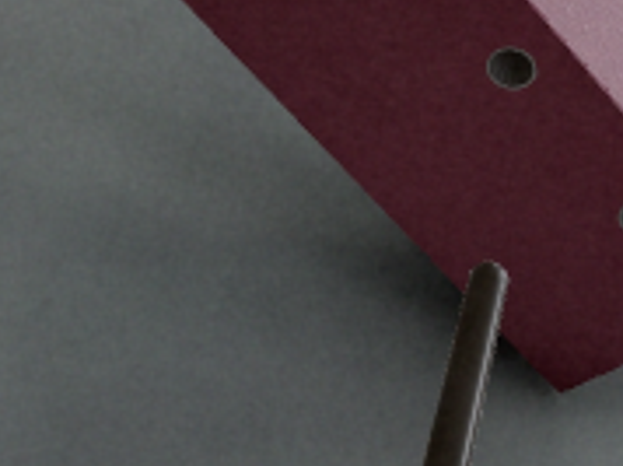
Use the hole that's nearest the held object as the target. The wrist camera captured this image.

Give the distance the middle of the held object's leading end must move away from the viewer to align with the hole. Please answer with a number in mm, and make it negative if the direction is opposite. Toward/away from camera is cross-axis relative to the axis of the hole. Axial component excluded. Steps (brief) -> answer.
Leading end at (490, 271), hole at (511, 68)
Gap along the axis ≈ 34.5 mm
Pushed straight in, it lands at (527, 94)
Its miss has a component of 21.5 px away from the viewer
Scale that way ≈ 6.43 px/mm
Offset = 21.5 / 6.43 = 3.3 mm
Answer: -3.3
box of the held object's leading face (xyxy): [471, 257, 509, 284]
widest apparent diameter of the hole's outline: 44 px
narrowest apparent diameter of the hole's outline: 36 px
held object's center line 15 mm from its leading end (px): (468, 368)
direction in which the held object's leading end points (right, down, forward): [0.20, -0.67, 0.71]
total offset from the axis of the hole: 4.3 mm
